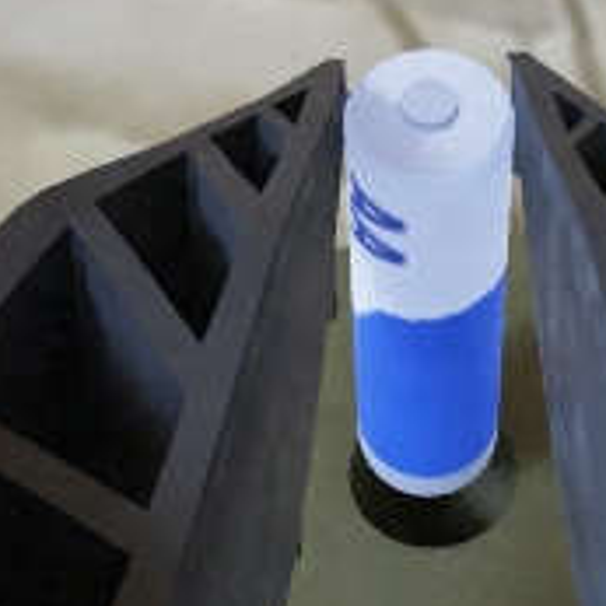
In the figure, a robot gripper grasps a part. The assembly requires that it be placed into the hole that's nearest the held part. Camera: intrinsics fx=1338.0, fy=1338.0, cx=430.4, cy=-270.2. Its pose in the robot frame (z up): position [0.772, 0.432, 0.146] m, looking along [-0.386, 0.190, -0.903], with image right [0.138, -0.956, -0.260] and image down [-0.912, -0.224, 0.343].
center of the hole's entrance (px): (433, 469)
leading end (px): (428, 430)

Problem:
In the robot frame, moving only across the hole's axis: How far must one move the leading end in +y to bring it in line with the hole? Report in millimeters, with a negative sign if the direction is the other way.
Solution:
0

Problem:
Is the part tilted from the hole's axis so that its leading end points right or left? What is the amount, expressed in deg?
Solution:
left, 1°
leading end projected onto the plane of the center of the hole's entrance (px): (428, 469)

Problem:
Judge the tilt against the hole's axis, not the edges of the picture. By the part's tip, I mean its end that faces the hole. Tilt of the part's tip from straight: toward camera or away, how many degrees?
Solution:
Away, 13°

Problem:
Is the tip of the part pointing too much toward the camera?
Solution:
No

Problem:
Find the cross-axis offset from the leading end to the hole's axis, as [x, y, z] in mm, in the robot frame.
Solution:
[0.1, -0.5, -0.1]

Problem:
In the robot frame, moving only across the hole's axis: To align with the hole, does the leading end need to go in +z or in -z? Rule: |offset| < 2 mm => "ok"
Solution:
ok

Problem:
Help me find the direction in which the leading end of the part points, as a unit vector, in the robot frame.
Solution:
[-0.98, -0.08, -0.21]

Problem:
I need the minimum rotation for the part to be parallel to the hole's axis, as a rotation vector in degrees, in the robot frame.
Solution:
[-2, 12, 4]
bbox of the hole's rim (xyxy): [348, 400, 518, 548]
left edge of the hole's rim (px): (348, 472)
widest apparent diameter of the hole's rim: 170 px
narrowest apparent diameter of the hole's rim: 147 px

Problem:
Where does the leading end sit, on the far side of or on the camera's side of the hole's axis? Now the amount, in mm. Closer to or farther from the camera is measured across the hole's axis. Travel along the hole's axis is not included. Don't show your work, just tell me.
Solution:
0 mm
